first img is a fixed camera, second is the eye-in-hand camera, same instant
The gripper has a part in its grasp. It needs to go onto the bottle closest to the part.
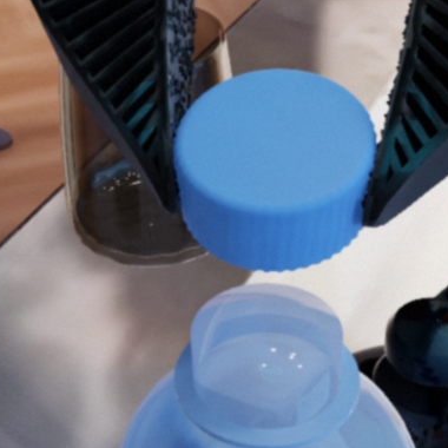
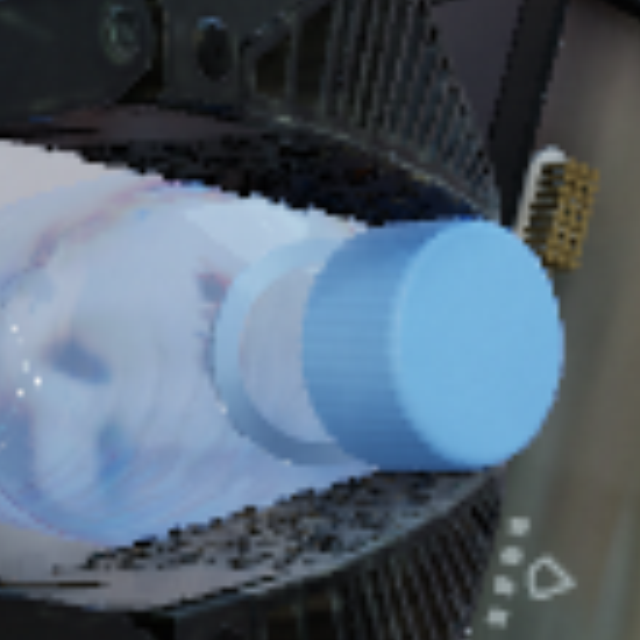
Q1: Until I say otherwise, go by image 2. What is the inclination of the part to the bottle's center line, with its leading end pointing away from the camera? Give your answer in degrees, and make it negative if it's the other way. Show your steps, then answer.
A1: If it were straight, the part would be seen about 32° from end-on
It's seen about 46° from end-on
Its back end leans 46 - 32 = 14° farther from the camera, so its leading end points closer to the camera
Final answer: -14

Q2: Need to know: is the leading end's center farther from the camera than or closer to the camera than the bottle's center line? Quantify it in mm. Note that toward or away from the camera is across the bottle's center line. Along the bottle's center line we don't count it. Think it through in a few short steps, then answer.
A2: Image 2: leading end at (397, 347), bottle at (367, 350)
Image 1: leading end at (274, 195), bottle at (266, 331)
Let g be the gap along the axis, d the offset away from image 2's camera, and s the offset downward in image 2
s ≈ -0.3 mm
In image 2 it looks 3.4 mm out along the axis: 0.51 g + 0.86 d = 3.4
In image 1 it looks 21.7 mm out along the axis: 0.73 g - 0.68 d + 0.08 s = 21.7
Solving: g = 21.5 mm, d = -8.8 mm
Final answer: 8.8 mm closer

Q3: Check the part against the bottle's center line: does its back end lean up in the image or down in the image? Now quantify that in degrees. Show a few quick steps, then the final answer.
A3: Leading end at (397, 347)
10 mm back along its center line: (460, 344)
If it were straight, that would be at (444, 344)
The difference has a component of 0.0 px up in the image
At about 8.3 px/mm, that's 0.0 / 8.3 = 0.0 mm
Its back end leans asin(0.0 / 10) = 0° that way
Final answer: 0°

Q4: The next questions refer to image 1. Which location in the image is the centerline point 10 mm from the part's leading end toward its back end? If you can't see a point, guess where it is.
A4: (273, 153)

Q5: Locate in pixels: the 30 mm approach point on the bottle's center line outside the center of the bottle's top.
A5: (266, 183)

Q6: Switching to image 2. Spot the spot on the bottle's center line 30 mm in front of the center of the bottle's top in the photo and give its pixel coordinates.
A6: (499, 345)

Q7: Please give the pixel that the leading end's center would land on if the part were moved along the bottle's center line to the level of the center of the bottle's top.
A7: (305, 351)

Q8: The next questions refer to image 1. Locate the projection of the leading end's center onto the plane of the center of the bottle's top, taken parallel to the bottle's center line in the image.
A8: (273, 297)

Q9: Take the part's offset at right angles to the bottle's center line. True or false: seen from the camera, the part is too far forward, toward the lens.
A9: False

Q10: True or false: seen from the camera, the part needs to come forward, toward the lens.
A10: True
